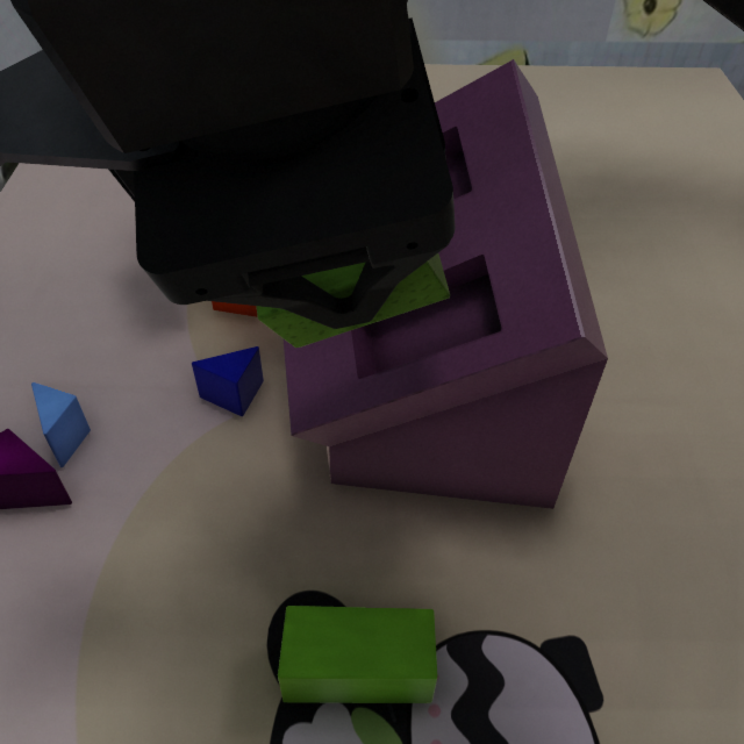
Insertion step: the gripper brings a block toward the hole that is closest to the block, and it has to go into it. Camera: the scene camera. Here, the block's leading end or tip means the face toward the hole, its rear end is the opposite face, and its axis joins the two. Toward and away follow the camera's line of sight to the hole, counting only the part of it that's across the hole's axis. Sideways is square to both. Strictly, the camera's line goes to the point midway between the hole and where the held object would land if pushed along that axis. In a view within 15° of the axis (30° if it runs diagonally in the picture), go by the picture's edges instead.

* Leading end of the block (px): (364, 292)
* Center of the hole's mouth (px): (419, 319)
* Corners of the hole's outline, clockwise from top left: (348, 310), (485, 252), (502, 330), (357, 382)
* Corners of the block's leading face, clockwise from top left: (286, 287), (435, 230), (451, 298), (295, 352)
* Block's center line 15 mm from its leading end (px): (347, 273)
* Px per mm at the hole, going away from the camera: 2.0
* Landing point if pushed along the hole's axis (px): (419, 326)
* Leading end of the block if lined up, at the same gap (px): (364, 285)
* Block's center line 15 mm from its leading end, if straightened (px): (340, 277)

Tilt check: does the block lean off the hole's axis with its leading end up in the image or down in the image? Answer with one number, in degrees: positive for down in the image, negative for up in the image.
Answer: 9

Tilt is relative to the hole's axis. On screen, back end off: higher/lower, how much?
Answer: Higher, 9°

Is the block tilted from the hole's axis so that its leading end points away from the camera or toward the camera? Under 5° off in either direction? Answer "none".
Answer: Away

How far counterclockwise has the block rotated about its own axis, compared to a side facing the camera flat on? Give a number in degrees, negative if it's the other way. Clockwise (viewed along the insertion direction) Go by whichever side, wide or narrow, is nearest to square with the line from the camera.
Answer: -27

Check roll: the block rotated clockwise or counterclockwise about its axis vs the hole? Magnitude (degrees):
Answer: Counterclockwise, 3°

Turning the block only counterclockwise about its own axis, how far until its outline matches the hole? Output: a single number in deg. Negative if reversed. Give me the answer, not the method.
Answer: -3
